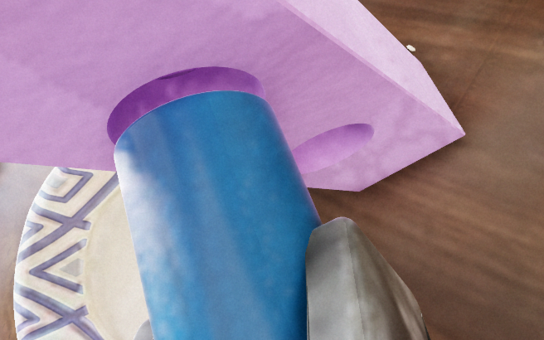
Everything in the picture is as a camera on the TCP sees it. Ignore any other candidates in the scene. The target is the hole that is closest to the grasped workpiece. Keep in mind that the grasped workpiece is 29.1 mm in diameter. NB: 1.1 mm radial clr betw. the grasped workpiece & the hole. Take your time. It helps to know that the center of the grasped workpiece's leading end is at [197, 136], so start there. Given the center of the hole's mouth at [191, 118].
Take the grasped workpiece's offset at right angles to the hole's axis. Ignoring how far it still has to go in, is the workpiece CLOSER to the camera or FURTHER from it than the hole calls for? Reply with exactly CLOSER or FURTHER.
CLOSER
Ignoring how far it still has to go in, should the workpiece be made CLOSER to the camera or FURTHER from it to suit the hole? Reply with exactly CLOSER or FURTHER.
FURTHER
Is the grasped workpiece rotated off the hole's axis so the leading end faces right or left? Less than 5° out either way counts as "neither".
neither
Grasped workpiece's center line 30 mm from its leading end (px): [252, 303]
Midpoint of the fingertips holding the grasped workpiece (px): [270, 305]
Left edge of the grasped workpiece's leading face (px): [116, 161]
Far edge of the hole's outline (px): [201, 150]
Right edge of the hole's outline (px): [265, 96]
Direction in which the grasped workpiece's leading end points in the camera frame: [-0.35, -0.85, 0.39]
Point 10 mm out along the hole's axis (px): [204, 162]
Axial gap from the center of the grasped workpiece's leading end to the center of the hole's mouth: 6.8 mm
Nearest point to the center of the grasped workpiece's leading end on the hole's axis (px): [200, 147]
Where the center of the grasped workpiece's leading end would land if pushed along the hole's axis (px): [188, 105]
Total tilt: 1°
